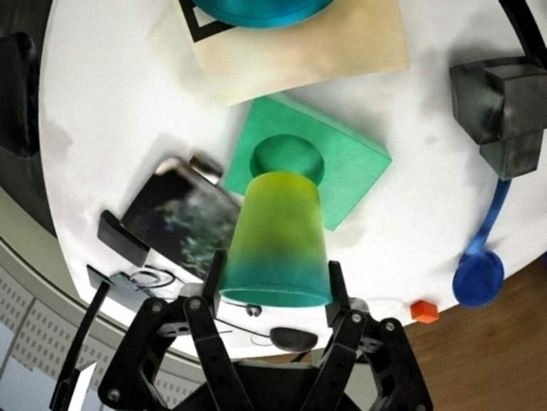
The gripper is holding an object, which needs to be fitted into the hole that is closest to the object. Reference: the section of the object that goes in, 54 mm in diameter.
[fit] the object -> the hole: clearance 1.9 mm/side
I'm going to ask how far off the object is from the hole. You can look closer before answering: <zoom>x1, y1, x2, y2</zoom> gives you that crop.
<zoom>190, 100, 430, 340</zoom>
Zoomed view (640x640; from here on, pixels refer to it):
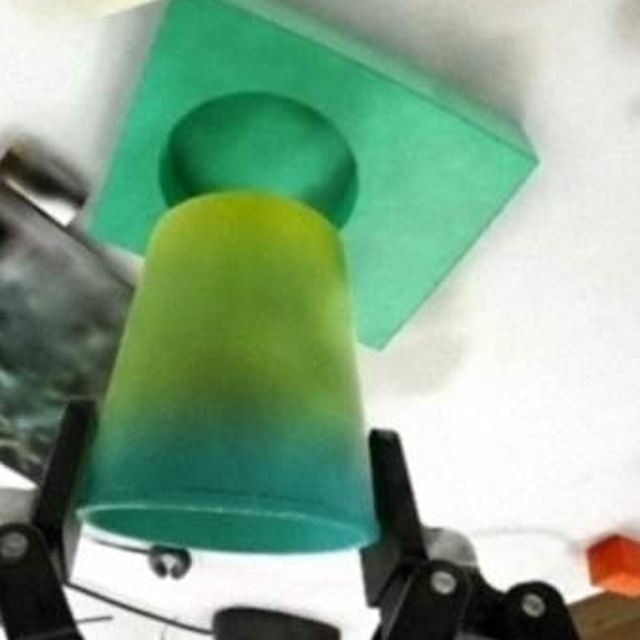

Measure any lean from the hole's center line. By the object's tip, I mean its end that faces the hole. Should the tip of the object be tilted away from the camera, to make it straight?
Yes

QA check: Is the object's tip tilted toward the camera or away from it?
The tip is tilted 16° toward the camera.

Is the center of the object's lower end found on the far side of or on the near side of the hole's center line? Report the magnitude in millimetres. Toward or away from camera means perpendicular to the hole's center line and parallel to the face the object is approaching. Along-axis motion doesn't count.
7.3 mm to the far side

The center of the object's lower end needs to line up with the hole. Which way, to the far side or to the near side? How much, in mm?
7.3 mm to the near side

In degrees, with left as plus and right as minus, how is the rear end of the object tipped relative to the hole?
-5°

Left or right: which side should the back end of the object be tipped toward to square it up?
Left
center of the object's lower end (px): (247, 248)
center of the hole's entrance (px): (257, 183)
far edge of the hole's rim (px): (243, 259)
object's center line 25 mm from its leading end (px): (241, 332)
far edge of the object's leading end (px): (236, 294)
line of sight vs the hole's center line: 34°
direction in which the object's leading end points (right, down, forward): [0.08, -0.85, 0.51]
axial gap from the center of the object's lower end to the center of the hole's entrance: 20.3 mm
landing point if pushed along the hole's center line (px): (255, 204)
